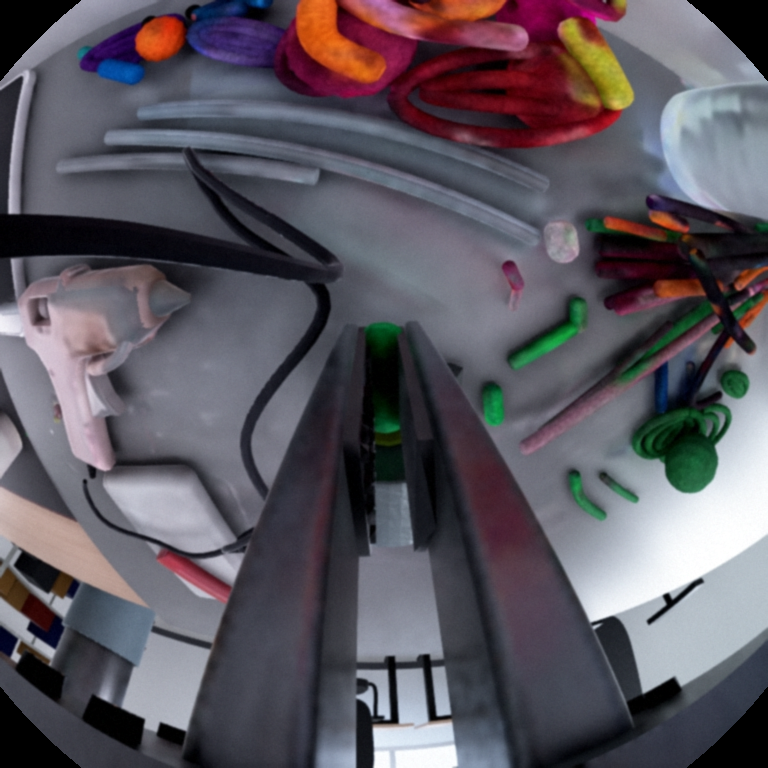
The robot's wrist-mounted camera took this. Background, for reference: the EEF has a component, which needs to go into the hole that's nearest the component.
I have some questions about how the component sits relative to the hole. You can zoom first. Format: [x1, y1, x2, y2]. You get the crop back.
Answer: [250, 280, 510, 540]
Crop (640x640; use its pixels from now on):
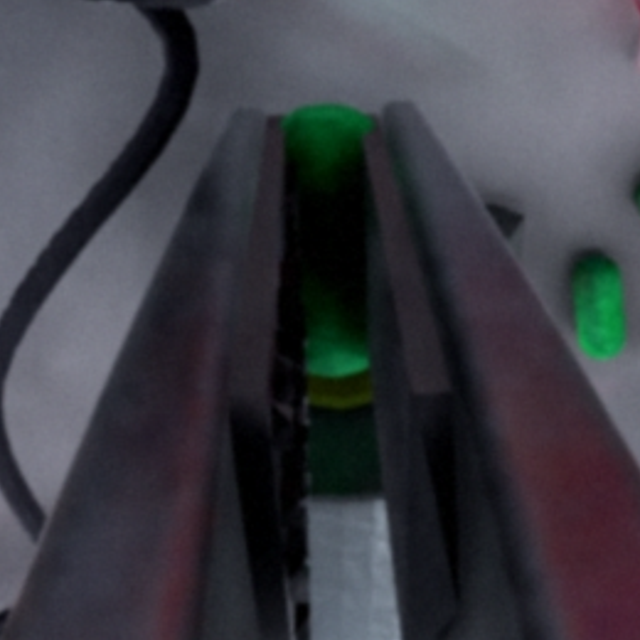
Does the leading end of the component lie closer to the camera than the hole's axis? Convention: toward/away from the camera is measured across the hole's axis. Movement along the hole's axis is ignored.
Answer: yes
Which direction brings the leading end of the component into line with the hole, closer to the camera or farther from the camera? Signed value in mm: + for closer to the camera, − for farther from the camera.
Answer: -10
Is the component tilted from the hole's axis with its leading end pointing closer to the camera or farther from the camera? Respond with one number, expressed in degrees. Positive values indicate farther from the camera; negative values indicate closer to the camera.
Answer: -4
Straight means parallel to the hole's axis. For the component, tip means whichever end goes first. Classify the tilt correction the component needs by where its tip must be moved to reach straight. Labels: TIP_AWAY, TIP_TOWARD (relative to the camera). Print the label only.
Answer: TIP_AWAY
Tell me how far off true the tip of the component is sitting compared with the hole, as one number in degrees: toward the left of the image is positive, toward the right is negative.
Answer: -2°
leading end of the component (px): (334, 362)
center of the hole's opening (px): (336, 357)
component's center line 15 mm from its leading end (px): (329, 238)
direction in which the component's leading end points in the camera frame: [0.04, 0.91, 0.41]
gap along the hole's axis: 7 mm
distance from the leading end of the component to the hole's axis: 10 mm
